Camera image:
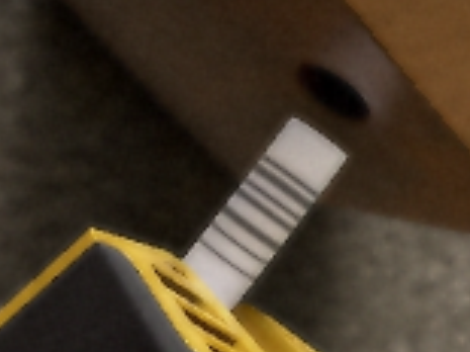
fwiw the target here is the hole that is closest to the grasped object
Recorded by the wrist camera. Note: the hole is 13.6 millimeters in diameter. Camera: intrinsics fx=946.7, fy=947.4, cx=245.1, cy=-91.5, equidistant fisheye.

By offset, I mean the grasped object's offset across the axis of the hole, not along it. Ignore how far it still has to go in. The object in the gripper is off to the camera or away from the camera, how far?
Away from the camera, 4.7 mm.
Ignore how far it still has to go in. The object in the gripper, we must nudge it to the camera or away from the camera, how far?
To the camera, 4.7 mm.
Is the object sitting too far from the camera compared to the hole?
Yes
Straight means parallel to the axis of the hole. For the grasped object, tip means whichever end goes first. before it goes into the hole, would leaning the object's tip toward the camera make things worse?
yes
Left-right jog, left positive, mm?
2.4 mm
